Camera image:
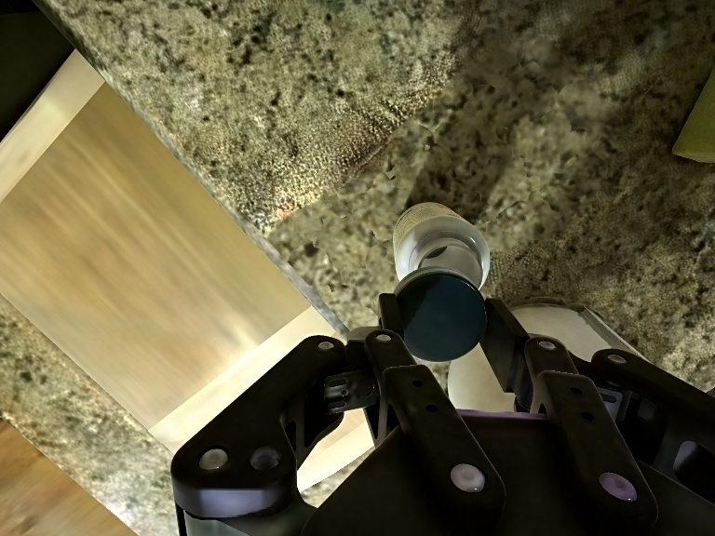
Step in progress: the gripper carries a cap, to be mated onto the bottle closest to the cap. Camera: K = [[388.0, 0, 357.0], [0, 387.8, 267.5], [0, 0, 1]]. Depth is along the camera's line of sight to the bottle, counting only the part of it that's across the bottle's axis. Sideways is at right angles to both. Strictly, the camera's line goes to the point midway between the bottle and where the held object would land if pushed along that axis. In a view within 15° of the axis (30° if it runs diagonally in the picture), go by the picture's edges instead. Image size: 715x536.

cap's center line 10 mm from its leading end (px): (437, 317)
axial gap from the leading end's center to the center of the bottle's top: 18 mm
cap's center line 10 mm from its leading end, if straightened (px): (437, 317)
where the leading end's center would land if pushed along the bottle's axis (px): (430, 295)
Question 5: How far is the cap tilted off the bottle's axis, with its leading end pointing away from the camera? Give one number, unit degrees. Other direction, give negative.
-1
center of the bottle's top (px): (449, 275)
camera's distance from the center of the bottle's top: 19.2 cm
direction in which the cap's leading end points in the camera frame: [0.05, -0.27, 0.96]
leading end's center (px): (434, 308)
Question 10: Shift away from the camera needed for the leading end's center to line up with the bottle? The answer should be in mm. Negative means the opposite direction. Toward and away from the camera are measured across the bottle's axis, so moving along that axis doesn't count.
-5
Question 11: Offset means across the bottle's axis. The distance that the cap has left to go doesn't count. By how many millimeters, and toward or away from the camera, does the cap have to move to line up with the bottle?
5 mm toward the camera.
